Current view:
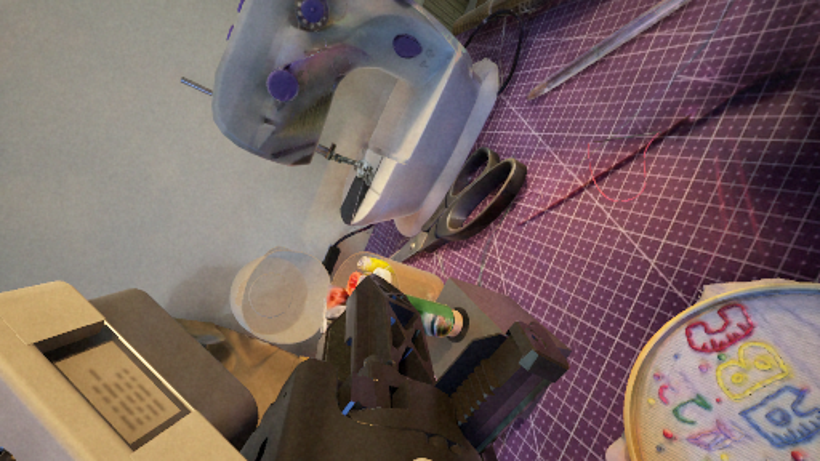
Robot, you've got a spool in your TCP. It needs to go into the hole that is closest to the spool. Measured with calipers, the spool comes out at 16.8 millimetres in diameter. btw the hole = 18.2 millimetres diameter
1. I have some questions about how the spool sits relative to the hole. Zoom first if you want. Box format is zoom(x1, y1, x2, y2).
zoom(350, 260, 520, 430)
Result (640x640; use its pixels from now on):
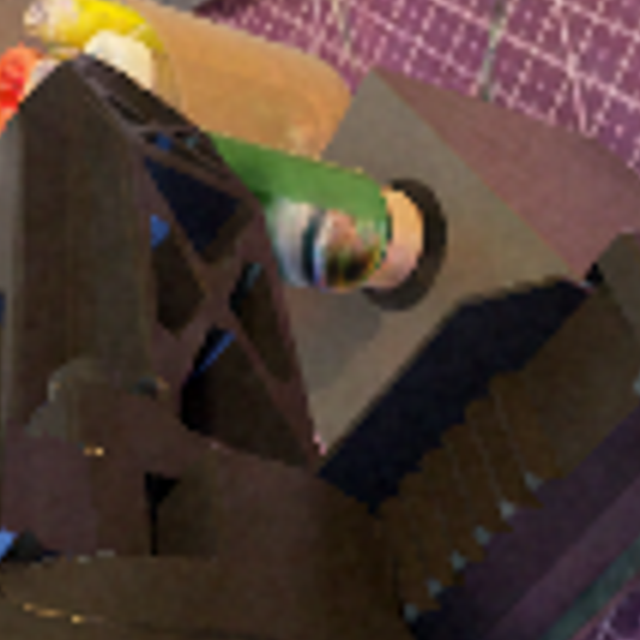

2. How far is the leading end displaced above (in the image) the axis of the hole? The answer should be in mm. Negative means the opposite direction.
0.2

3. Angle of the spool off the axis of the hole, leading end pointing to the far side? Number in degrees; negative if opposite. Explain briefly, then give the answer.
If it were straight, the spool would be seen about 49° from end-on
It's seen about 49° from end-on
Its rear end leans 49 - 49 = 0°
Final answer: 0
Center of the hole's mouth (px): [399, 244]
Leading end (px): [388, 240]
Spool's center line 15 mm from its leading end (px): [303, 220]
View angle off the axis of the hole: 48 deg
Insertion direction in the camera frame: [0.80, 0.31, 0.51]
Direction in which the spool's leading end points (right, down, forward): [0.81, 0.30, 0.51]
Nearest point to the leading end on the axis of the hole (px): [397, 243]
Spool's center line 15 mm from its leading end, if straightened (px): [303, 219]
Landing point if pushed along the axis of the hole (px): [390, 240]
